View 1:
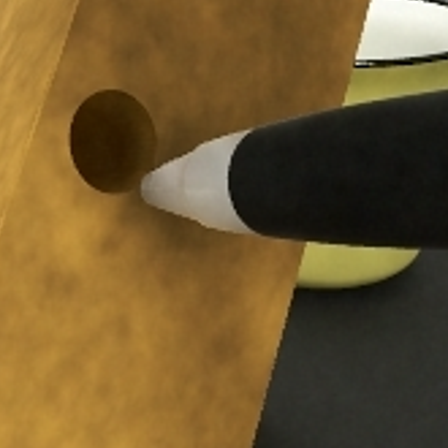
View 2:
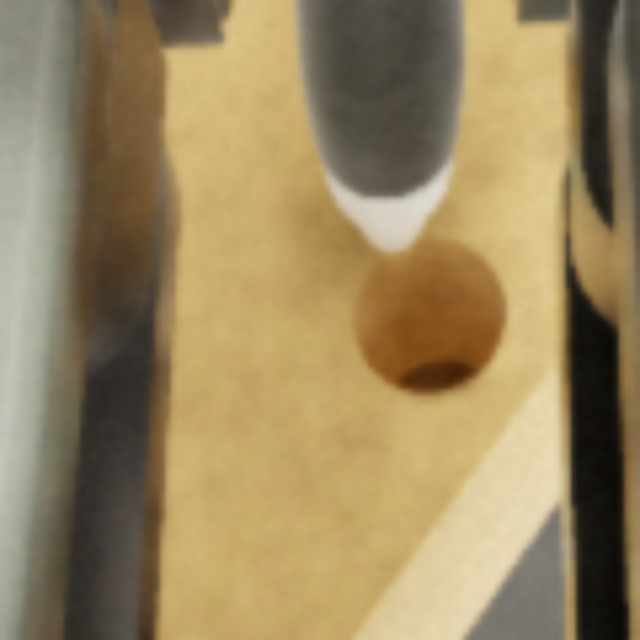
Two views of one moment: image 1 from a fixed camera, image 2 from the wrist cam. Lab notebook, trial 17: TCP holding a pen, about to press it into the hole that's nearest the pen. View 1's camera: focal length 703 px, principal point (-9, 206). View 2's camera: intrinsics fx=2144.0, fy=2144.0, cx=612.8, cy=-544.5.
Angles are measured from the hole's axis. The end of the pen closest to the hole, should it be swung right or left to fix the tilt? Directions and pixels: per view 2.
It should be swung right.
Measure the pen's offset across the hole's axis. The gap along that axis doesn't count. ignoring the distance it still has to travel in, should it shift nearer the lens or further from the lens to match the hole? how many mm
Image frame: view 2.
nearer the lens, 7.0 mm
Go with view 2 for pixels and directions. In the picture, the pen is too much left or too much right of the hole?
Too much left
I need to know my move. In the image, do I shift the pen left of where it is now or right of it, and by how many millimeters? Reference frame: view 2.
Right of it, 2.2 mm
